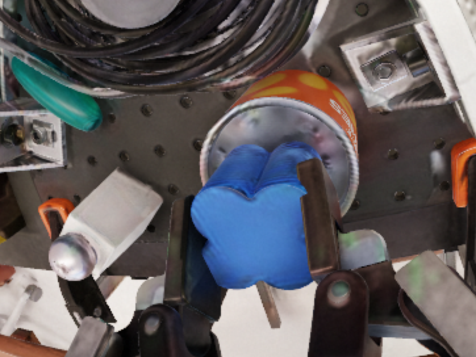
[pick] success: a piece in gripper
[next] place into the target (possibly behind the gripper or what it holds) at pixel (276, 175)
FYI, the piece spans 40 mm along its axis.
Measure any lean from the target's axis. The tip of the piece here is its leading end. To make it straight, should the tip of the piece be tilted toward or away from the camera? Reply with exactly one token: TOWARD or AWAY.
TOWARD

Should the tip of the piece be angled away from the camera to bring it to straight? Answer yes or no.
no
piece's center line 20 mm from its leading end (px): (266, 211)
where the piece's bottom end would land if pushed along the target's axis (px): (278, 177)
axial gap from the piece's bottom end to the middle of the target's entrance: 9 mm
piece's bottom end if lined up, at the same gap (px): (272, 186)
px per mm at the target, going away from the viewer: 2.2
